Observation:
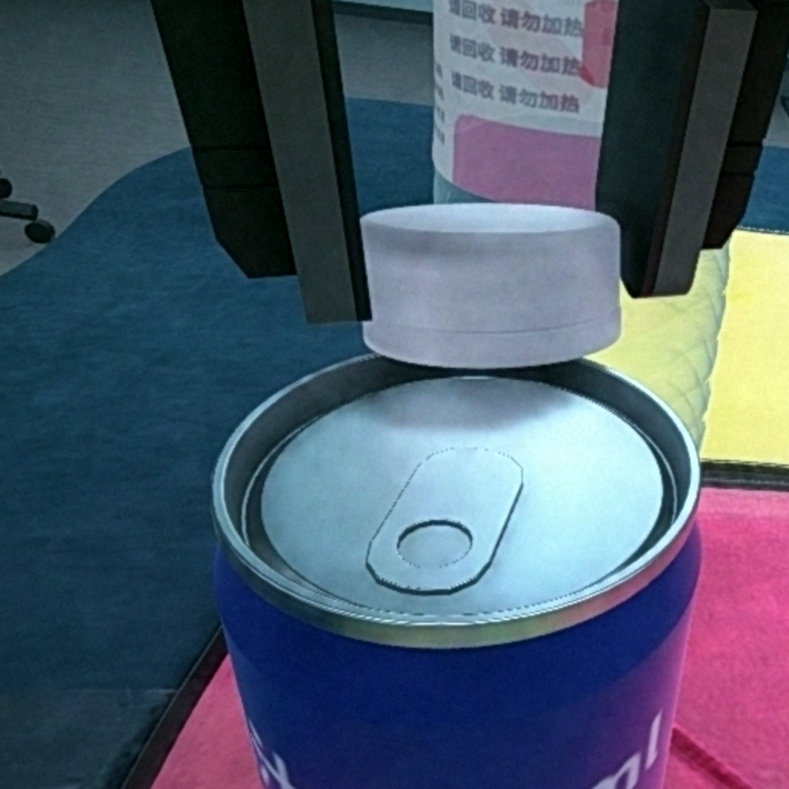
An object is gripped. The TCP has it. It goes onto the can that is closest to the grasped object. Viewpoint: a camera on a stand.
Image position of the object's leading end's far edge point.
[496, 304]

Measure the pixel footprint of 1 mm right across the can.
9.2

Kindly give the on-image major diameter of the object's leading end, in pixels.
256

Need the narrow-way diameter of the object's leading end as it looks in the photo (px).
64

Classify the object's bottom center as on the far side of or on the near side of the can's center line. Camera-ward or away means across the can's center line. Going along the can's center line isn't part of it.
Far side

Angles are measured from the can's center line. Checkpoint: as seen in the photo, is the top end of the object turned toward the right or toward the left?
left

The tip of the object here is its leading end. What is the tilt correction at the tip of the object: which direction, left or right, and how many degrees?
Left, 2.3°

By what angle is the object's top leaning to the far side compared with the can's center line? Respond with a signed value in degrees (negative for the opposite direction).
13.1

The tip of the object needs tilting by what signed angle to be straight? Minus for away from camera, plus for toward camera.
-13.1°

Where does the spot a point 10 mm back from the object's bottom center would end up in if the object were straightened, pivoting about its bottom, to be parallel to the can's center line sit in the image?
[496, 261]

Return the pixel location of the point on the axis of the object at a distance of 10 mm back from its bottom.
[493, 256]

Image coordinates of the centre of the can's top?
[473, 468]

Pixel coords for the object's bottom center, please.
[496, 332]

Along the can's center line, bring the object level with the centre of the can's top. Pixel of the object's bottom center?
[496, 369]

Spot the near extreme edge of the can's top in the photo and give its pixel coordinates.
[471, 612]
